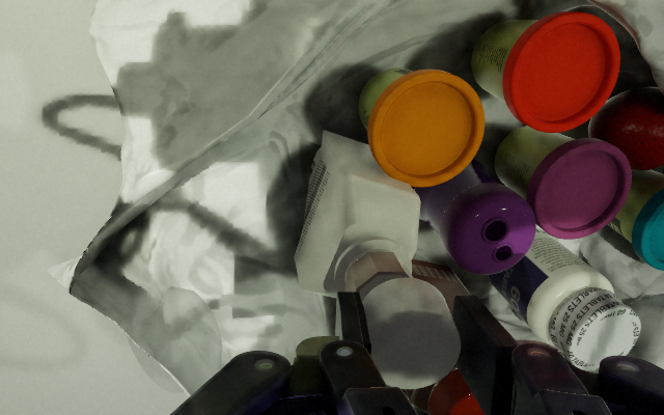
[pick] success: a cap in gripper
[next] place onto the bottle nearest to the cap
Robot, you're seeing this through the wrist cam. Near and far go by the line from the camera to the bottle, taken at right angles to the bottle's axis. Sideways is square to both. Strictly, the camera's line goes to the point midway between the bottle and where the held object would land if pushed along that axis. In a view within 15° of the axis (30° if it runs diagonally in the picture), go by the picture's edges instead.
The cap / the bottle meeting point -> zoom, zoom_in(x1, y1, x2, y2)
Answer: zoom_in(330, 240, 480, 390)
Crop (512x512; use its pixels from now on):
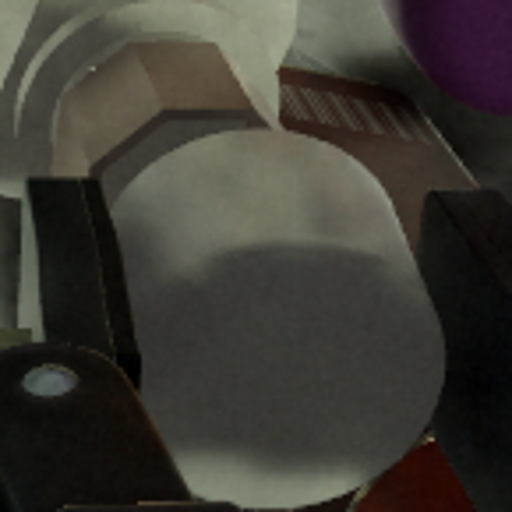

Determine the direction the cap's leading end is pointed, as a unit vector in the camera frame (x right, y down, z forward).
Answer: [-0.03, -0.37, 0.93]

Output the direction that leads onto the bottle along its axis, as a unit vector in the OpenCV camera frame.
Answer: [-0.17, -0.40, 0.90]

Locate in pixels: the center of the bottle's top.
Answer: [192, 207]

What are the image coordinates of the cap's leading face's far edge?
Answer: [301, 379]

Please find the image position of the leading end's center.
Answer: [247, 264]

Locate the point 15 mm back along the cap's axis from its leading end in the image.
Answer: [275, 360]

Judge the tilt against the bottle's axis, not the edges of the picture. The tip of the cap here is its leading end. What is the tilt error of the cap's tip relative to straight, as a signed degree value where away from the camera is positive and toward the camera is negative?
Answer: +6°

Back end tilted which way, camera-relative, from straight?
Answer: Toward the camera.

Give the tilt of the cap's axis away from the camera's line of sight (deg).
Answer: 35°

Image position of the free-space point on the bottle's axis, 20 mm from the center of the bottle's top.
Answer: [251, 330]

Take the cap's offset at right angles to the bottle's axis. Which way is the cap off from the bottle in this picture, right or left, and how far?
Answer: Right, 2.5 mm

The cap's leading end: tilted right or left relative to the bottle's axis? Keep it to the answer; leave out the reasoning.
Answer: right

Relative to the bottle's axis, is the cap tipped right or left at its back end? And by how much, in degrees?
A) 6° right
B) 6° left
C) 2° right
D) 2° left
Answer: B

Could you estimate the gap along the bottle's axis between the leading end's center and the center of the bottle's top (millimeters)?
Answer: 10.9 mm

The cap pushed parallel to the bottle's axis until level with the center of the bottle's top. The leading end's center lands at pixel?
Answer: [216, 201]
